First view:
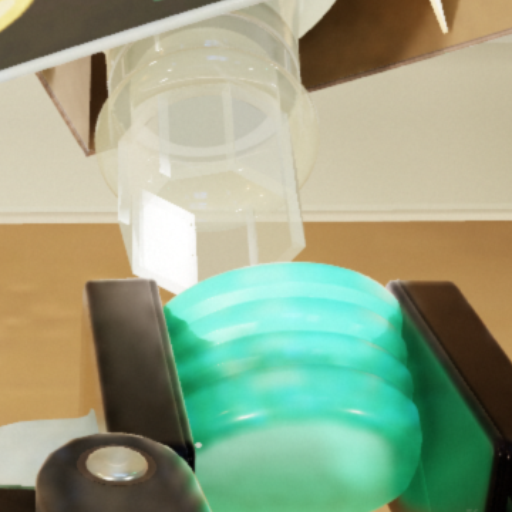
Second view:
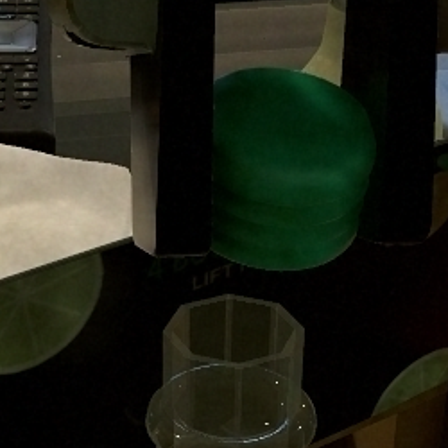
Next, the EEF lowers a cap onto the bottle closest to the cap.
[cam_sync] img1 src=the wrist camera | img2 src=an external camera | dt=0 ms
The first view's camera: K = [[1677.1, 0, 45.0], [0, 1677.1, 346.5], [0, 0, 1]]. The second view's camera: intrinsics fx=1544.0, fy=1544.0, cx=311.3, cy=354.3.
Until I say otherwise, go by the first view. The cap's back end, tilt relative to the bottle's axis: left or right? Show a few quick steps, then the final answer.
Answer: Leading end at (272, 330)
10 mm back along its center line: (283, 417)
If it were straight, that would be at (279, 404)
The difference has a component of 3.2 px right
At about 10.49 px/mm, that's 3.2 / 10.49 = 0.3 mm
Its back end leans asin(0.3 / 10) = 2° that way, so its leading end points left
=> right
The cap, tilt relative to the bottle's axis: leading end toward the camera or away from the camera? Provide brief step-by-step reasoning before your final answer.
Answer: If it were straight, the cap would be seen about 45° from end-on
It's seen about 58° from end-on
Its back end leans 58 - 45 = 13° away from the camera, so its leading end points toward the camera
=> toward
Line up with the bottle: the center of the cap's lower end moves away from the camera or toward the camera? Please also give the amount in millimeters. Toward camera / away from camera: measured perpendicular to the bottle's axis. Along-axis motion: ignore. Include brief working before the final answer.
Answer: The first view: leading end at (272, 330), bottle at (212, 233)
The second view: leading end at (267, 213), bottle at (234, 330)
Let g be the gap along the axis, d the offset away from the first view's camera, and s the offset to the right in the first view
s ≈ 5.4 mm
In the first view it looks 10.0 mm out along the axis: 0.66 g + 0.75 d - 0.02 s = 10.0
In the second view it looks 16.7 mm out along the axis: 0.85 g - 0.49 d + 0.2 s = 16.7
Solving: g = 17.3 mm, d = -1.8 mm
=> away, 1.8 mm
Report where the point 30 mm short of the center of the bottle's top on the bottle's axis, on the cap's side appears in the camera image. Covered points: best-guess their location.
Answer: (224, 441)
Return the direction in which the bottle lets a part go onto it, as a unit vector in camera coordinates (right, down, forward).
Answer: [0.03, -0.71, 0.70]
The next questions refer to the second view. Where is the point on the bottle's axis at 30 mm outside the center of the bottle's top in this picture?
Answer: (239, 141)
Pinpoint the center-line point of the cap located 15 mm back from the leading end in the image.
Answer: (284, 128)
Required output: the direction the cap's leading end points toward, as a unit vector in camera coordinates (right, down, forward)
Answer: [-0.17, 0.71, 0.69]
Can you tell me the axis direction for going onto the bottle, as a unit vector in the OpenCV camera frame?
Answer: [-0.05, 0.84, 0.54]
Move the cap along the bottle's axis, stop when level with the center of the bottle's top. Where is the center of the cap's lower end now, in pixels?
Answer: (263, 317)
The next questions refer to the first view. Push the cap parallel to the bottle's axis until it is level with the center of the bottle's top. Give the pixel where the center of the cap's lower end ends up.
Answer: (262, 216)
